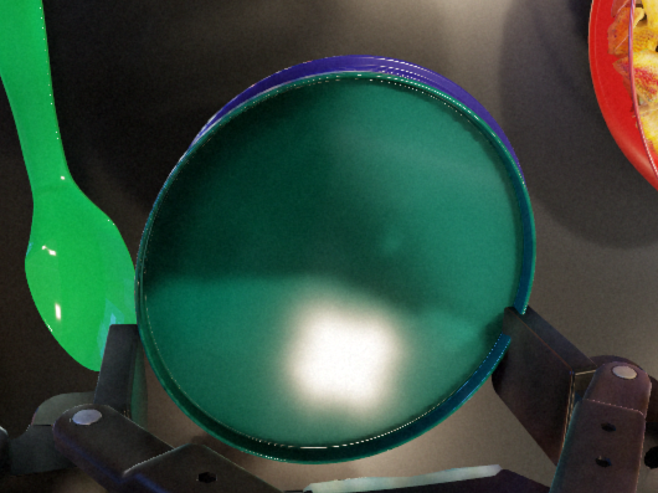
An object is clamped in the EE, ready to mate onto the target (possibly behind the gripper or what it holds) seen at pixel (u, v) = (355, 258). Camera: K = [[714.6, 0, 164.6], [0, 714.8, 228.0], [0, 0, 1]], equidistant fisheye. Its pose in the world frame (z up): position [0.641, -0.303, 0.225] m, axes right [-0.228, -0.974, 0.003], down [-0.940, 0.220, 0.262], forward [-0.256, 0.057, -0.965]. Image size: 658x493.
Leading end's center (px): (341, 276)
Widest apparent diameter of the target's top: 386 px
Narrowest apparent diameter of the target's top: 358 px
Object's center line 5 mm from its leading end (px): (346, 284)
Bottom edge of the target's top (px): (338, 430)
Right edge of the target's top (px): (529, 256)
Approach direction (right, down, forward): [0.00, -0.26, 0.97]
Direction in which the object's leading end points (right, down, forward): [0.01, -0.28, 0.96]
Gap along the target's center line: 3.8 mm
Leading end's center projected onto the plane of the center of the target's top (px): (337, 270)
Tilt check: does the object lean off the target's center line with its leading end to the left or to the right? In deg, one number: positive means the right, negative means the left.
+1
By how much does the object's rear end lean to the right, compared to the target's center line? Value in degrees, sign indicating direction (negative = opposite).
-1
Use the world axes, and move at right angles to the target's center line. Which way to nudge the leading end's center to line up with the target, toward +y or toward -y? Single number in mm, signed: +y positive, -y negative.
-4.5
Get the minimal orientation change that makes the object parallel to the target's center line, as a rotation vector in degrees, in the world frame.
[1, 1, 0]
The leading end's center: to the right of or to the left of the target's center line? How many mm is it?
Left, 4.0 mm
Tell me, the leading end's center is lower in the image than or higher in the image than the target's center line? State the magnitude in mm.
Lower, 2.8 mm
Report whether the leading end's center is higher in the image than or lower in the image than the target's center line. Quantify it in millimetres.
Lower, 2.8 mm
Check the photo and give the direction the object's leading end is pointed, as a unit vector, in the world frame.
[0.01, -0.02, -1.00]
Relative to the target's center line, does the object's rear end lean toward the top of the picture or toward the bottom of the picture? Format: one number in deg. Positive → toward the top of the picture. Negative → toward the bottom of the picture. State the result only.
-1
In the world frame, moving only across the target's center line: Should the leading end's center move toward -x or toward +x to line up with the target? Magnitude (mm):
+x, 1.8 mm
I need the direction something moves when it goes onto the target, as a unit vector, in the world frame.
[0.00, 0.00, -1.00]
